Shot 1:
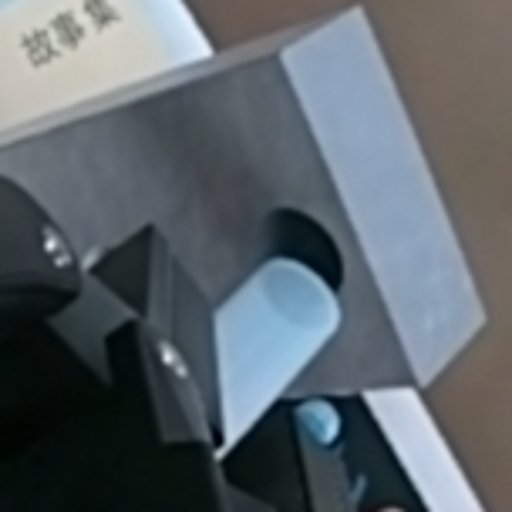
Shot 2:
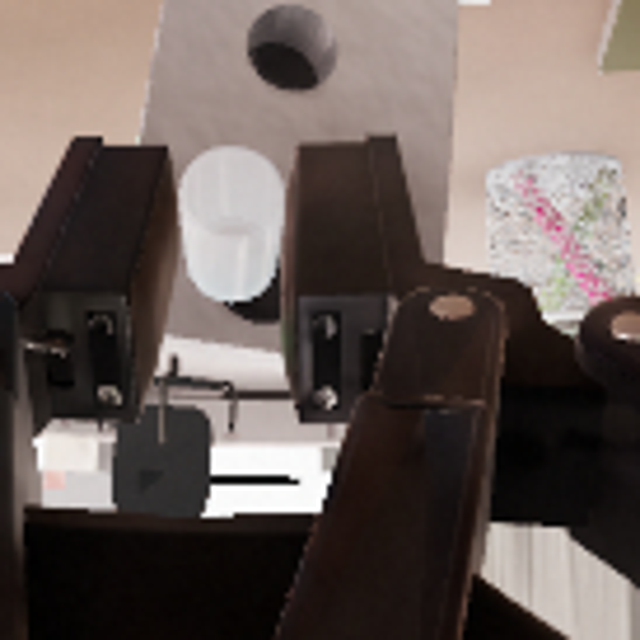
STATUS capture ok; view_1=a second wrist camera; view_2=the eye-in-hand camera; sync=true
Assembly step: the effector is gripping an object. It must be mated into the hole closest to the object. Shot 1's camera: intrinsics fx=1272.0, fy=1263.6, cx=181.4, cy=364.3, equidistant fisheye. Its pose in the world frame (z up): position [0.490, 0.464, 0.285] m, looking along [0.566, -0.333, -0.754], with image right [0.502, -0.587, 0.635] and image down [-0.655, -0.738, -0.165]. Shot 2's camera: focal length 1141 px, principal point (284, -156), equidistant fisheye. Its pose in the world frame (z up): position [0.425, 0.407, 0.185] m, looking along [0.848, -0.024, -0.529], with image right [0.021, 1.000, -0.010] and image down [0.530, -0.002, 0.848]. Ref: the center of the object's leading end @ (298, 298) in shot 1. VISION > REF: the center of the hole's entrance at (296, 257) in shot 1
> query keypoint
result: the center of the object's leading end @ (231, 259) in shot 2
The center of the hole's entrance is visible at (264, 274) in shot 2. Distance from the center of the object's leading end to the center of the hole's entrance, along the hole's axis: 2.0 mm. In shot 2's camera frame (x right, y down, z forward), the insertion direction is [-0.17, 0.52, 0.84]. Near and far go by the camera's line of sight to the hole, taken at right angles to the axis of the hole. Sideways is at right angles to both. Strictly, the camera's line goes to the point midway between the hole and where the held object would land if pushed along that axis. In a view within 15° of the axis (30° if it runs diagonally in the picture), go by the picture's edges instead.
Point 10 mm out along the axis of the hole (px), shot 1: (261, 286)
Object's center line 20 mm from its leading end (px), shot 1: (224, 376)
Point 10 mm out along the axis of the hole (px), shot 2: (274, 263)
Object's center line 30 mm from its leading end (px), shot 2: (232, 197)
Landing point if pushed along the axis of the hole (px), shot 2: (230, 261)
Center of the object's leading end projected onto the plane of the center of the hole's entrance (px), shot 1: (305, 292)
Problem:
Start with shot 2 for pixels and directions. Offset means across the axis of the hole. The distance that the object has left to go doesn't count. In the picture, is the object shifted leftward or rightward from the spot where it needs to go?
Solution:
It's shifted leftward.
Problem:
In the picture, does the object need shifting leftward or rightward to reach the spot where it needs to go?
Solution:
It needs shifting rightward.
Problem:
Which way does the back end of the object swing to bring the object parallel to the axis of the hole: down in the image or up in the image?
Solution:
Down
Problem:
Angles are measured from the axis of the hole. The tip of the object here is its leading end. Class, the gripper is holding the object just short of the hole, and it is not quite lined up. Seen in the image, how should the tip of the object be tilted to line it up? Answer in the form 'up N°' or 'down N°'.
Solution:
up 6°
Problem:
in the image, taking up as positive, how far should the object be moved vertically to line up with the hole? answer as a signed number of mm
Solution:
-2 mm
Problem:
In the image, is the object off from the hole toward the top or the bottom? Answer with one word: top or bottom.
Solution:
top
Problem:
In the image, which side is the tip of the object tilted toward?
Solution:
Right
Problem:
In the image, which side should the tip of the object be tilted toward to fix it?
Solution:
Left
